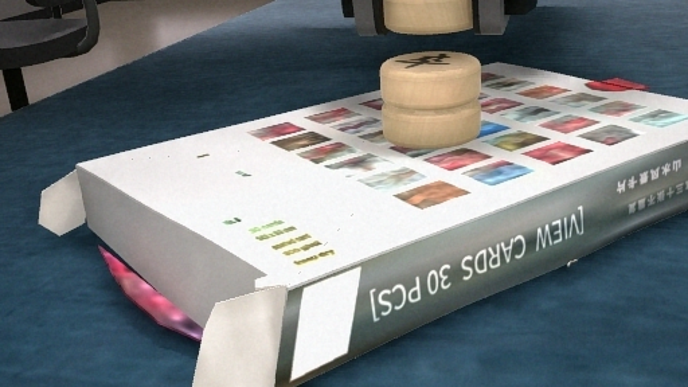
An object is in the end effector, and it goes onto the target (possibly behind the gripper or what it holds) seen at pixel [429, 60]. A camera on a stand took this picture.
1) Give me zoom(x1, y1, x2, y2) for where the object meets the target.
zoom(330, 0, 530, 200)
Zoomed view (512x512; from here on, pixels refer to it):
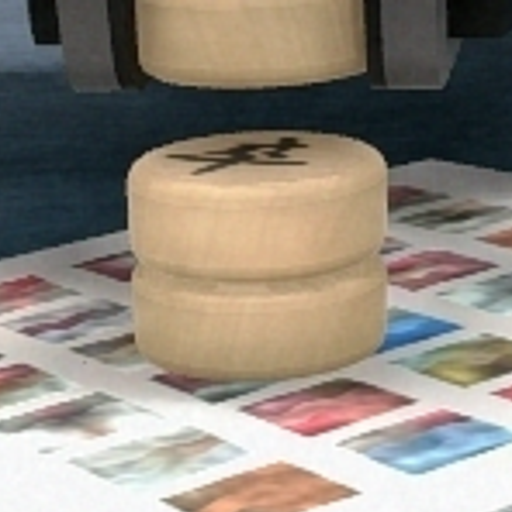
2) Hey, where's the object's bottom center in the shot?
x=265, y=65
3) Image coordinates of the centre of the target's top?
x=255, y=155
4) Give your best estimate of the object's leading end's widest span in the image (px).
256 px
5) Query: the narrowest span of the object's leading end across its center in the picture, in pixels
47 px
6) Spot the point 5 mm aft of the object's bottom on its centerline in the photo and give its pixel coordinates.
x=264, y=15
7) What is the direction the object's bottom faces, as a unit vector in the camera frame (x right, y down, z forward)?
[0.07, 0.92, 0.38]
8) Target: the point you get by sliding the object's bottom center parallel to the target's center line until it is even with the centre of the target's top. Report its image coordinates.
x=267, y=141
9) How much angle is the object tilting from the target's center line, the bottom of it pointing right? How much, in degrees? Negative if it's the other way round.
0
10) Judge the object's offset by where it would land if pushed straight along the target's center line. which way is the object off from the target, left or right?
right
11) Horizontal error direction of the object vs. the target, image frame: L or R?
R
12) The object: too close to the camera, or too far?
Too far
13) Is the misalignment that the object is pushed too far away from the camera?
Yes
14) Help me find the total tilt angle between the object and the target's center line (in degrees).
0°
